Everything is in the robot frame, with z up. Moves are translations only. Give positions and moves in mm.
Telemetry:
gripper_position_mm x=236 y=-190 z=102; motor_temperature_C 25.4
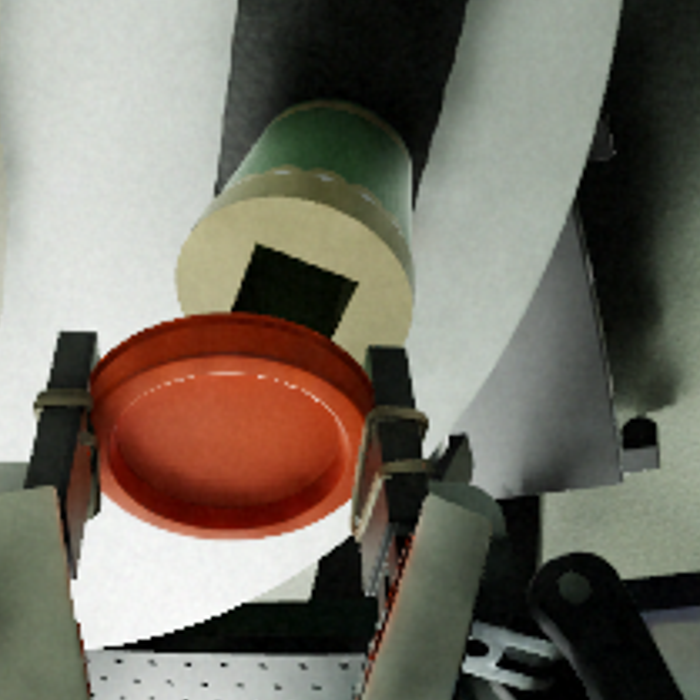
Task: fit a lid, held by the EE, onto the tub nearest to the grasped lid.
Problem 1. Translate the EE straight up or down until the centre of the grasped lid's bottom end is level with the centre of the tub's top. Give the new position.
x=236 y=-190 z=72
